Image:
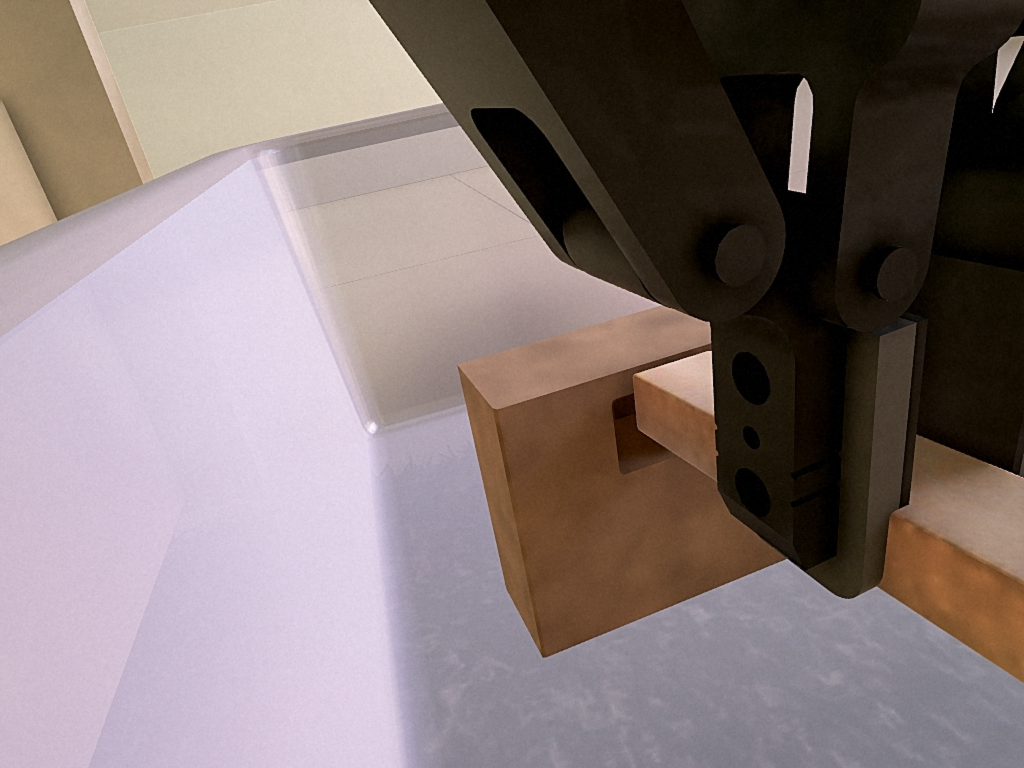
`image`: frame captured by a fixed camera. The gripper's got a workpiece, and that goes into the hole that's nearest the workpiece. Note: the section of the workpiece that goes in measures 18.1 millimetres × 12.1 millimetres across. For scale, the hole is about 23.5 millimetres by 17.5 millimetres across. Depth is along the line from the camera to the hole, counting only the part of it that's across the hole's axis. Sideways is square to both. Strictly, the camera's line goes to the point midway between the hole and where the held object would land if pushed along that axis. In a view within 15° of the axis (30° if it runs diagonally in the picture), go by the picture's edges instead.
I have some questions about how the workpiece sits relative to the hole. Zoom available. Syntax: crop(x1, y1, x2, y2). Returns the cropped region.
crop(470, 210, 830, 570)
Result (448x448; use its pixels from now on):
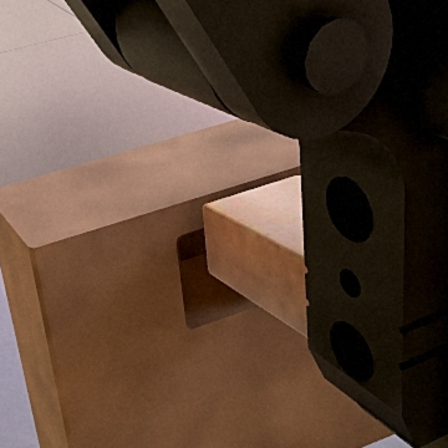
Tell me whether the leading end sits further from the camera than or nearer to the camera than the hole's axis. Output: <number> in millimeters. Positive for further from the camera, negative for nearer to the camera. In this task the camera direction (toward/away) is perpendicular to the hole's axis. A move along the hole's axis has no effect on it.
-5.3
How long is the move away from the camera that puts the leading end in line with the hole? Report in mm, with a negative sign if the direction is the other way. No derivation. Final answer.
5.3
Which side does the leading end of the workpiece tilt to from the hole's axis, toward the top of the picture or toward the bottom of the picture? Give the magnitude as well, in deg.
3 degrees down
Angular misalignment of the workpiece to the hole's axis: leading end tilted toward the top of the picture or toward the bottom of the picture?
down
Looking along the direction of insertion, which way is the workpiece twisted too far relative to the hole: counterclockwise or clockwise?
clockwise
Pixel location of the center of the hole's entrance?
(245, 263)
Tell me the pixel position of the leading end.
(252, 223)
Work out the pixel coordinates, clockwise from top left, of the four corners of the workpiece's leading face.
(200, 203), (298, 172), (301, 241), (206, 273)
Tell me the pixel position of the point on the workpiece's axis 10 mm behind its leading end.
(292, 244)
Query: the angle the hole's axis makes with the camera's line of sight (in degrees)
40
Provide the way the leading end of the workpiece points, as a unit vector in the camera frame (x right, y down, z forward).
[-0.38, -0.31, 0.87]
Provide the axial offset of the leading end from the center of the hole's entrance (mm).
2.0
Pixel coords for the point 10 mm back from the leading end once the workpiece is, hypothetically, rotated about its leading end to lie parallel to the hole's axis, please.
(288, 246)
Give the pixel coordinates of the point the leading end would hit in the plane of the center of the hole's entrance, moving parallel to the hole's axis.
(245, 218)
